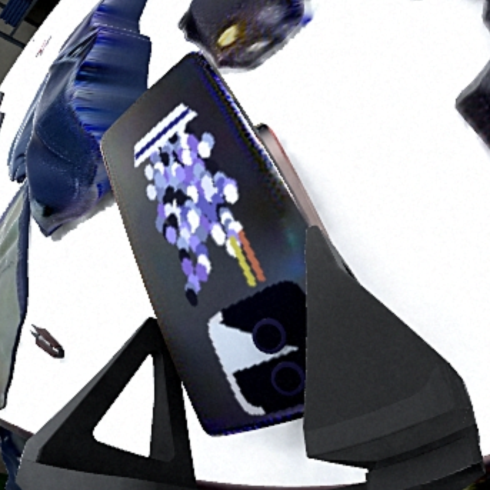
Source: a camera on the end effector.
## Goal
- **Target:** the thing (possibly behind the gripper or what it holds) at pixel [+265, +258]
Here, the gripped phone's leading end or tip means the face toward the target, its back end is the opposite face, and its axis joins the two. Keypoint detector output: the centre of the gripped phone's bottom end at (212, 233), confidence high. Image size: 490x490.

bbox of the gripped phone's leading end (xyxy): [108, 52, 387, 431]
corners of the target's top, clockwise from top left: (184, 178), (263, 118), (385, 377), (257, 418)
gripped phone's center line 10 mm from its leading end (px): (199, 232)
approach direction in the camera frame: [0.62, 0.28, 0.73]
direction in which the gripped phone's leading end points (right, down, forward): [0.56, 0.13, 0.82]
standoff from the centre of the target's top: 49.2 mm
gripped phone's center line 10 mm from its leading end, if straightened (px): (197, 228)
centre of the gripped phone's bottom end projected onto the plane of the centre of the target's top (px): (267, 252)

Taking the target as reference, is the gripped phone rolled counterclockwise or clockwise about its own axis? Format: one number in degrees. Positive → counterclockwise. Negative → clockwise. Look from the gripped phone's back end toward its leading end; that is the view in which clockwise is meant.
1

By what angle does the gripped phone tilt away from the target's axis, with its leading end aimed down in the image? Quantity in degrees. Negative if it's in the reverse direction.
-7

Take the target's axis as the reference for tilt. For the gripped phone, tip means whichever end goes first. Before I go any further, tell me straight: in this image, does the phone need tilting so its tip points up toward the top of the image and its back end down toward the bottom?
No

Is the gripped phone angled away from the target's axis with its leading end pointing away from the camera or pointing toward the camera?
away

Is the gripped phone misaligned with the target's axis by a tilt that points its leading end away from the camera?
yes
